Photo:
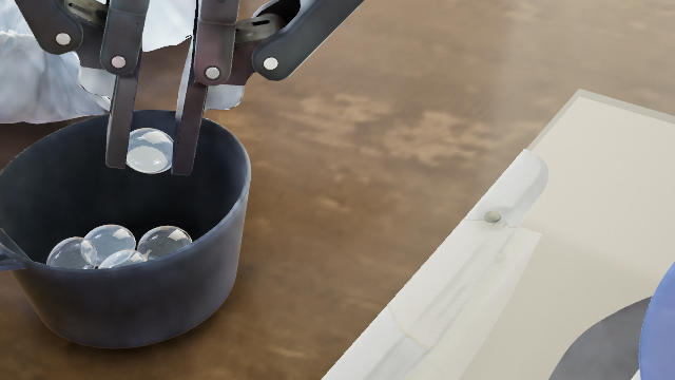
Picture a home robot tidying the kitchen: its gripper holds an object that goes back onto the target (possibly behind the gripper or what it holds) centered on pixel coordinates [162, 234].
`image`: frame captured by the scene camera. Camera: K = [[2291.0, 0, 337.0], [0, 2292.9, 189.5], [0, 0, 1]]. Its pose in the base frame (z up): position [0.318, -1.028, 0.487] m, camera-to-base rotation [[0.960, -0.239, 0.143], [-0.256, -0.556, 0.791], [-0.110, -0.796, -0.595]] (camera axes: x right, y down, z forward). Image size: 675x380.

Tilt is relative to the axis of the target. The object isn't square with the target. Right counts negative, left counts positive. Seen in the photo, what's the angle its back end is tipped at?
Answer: -15°
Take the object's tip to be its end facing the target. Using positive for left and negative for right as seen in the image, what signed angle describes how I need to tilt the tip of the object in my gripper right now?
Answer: -15°
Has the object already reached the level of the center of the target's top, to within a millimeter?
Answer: No
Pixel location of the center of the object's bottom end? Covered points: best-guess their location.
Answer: (147,158)
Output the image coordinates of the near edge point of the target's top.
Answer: (164,244)
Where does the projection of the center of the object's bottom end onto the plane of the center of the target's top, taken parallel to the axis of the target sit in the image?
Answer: (162,234)
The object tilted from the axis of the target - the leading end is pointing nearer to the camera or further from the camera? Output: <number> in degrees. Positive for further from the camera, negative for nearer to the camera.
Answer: 8
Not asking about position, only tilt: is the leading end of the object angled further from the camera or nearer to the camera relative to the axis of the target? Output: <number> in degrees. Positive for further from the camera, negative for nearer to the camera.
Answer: 8
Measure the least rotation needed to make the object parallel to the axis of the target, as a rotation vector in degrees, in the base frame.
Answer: [-9, -15, 0]
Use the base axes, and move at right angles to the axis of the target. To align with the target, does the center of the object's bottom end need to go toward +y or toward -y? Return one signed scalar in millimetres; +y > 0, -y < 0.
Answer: 0
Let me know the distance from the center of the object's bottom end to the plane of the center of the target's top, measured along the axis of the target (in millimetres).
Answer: 33
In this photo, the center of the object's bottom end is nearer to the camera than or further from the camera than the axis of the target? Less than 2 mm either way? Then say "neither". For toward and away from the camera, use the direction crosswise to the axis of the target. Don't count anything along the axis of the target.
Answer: neither
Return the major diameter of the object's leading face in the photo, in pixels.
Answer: 54
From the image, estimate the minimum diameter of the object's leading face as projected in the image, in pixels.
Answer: 35
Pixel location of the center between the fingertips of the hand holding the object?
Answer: (148,154)
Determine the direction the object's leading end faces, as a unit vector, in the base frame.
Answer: [-0.25, 0.16, -0.95]
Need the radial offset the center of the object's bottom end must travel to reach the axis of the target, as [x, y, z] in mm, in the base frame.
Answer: [-0.1, 0.3, 0.0]
